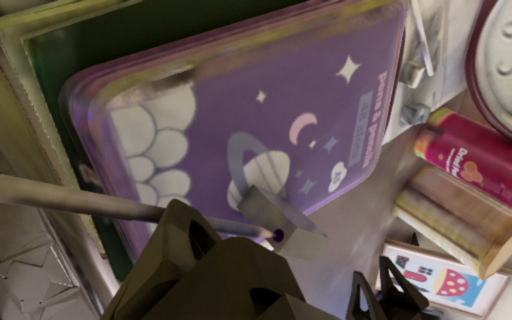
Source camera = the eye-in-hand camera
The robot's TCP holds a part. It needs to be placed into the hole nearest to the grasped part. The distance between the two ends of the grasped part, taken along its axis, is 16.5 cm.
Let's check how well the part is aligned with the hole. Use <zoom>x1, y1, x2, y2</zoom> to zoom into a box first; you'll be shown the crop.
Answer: <zoom>210, 160, 310, 260</zoom>
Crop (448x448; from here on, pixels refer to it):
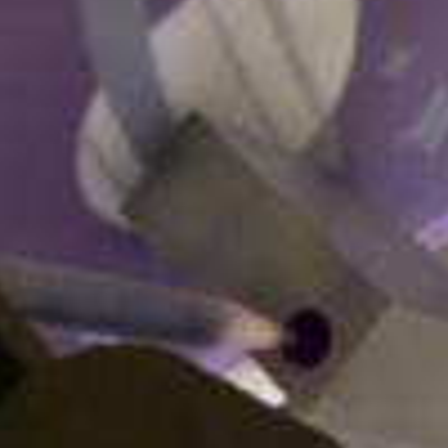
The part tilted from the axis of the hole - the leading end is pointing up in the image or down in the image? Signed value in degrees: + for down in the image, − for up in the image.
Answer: -3
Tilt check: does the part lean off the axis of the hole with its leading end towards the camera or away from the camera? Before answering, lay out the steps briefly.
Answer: If it were straight, the part would be seen about 36° from end-on
It's seen about 29° from end-on
Its back end leans 36 - 29 = 7° towards the camera, so its leading end points away from the camera
So: away
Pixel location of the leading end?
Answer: (295, 338)
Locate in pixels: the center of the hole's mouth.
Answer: (305, 339)
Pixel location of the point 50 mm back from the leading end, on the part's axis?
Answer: (91, 303)
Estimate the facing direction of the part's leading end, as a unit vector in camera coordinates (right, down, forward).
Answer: [0.52, 0.25, 0.82]
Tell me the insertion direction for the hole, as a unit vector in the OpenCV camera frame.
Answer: [0.61, 0.31, 0.73]
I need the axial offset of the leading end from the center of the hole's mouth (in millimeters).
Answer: 2.9 mm
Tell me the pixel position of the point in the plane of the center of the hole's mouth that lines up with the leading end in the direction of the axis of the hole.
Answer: (306, 342)
